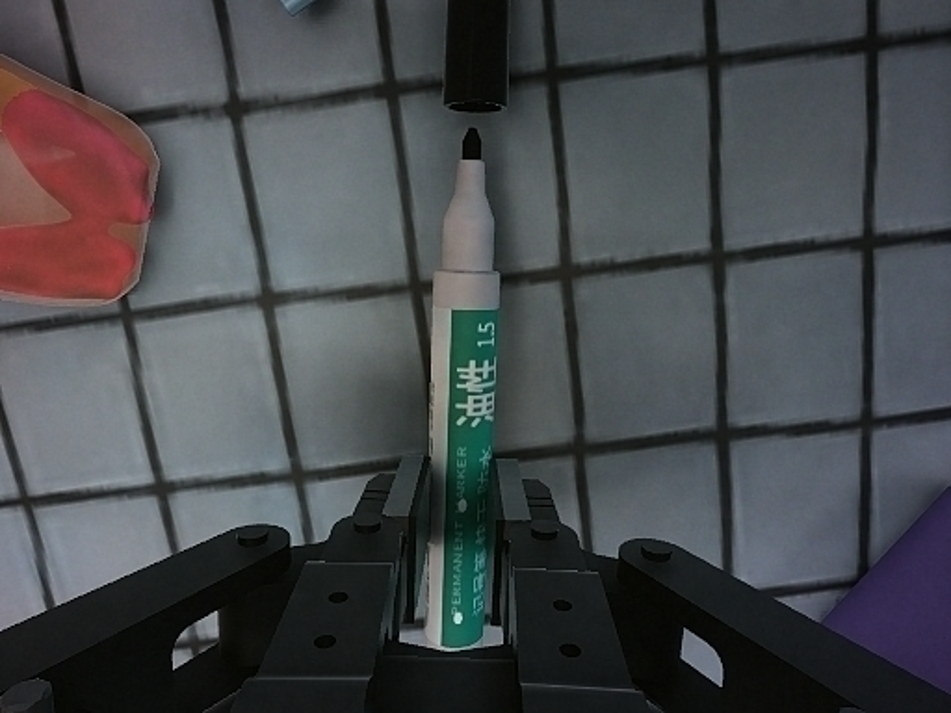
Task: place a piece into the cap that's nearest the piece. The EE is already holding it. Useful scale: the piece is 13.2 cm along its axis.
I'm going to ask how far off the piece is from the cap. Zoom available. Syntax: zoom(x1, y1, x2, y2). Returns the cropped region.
zoom(380, 60, 590, 270)
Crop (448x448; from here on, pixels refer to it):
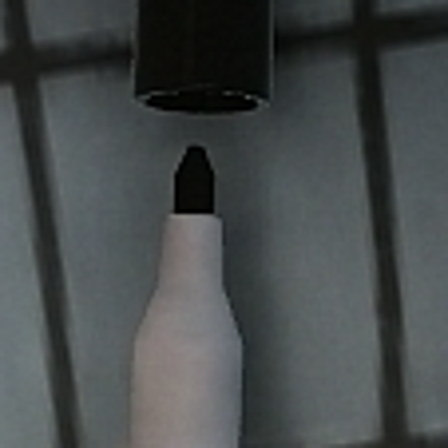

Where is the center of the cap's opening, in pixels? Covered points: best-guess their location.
(201, 103)

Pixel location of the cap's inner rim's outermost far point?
(201, 113)

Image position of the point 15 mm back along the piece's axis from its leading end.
(190, 295)

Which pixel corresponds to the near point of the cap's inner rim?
(201, 92)

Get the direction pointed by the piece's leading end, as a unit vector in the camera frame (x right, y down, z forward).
[0.04, -0.98, -0.18]

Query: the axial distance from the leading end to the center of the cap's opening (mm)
5.5 mm

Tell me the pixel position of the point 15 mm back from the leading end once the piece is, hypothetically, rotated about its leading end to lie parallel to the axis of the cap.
(191, 295)

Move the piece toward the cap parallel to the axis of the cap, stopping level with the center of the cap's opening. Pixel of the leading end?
(197, 89)

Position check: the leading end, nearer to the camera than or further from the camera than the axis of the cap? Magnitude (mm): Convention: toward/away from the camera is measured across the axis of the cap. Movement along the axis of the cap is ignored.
Unclear from this view: somewhere between 10.0 mm nearer and 1.0 mm further. I'd look again from closer, or from another side.
